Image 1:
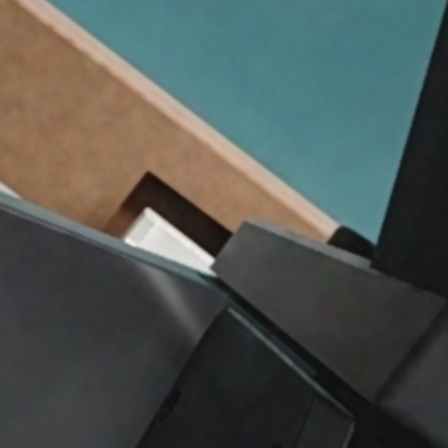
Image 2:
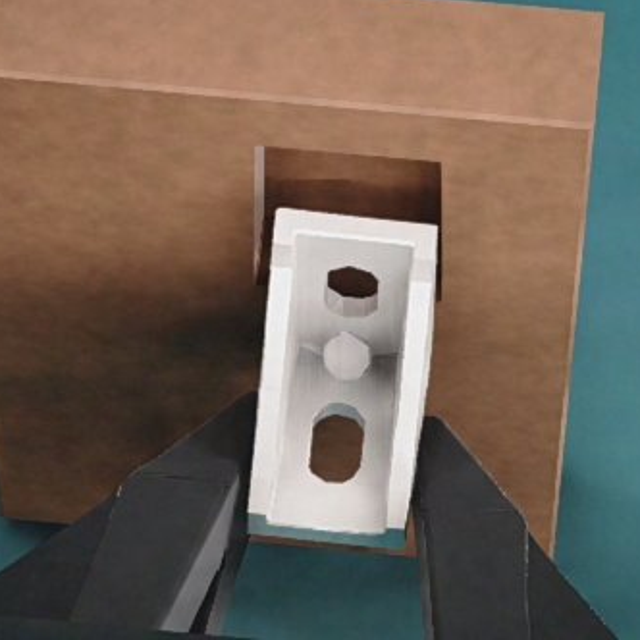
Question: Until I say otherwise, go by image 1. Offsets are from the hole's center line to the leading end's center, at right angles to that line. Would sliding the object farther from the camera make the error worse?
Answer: Yes
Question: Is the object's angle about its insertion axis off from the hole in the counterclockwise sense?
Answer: No.
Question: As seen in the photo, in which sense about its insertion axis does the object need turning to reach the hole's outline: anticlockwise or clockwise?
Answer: anticlockwise
